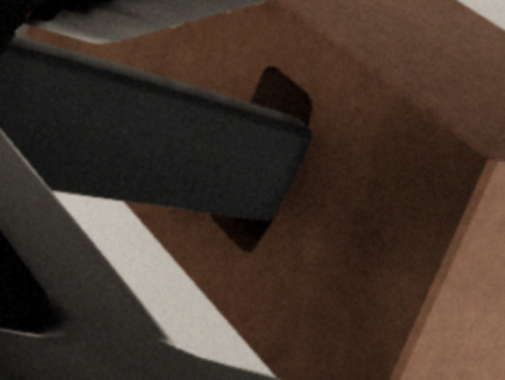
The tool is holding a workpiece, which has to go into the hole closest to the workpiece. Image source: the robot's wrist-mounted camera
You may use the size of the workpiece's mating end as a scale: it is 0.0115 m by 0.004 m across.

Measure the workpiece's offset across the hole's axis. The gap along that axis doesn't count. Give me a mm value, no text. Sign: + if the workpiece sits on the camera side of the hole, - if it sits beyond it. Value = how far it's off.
9.5

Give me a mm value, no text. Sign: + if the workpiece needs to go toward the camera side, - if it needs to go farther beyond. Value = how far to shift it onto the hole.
-9.5

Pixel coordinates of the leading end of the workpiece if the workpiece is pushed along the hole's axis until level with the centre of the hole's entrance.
x=327, y=177

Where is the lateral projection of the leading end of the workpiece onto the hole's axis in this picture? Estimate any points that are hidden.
x=226, y=156

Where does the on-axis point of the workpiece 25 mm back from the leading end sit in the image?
x=73, y=125

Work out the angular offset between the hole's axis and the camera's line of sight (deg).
51°

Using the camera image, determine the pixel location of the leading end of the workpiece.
x=290, y=171

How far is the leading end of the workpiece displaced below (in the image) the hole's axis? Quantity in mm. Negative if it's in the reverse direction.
0.6

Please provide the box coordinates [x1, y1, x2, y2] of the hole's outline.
[209, 66, 311, 252]

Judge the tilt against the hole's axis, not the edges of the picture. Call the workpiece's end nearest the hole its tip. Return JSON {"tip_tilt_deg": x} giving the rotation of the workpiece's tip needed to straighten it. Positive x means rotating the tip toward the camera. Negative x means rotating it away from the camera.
{"tip_tilt_deg": 4}

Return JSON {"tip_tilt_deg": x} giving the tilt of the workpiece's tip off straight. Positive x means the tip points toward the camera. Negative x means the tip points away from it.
{"tip_tilt_deg": -4}

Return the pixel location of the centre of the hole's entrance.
x=262, y=161

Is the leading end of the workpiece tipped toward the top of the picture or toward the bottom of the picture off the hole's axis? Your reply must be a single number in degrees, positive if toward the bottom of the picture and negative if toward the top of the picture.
3

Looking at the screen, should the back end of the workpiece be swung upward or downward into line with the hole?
downward
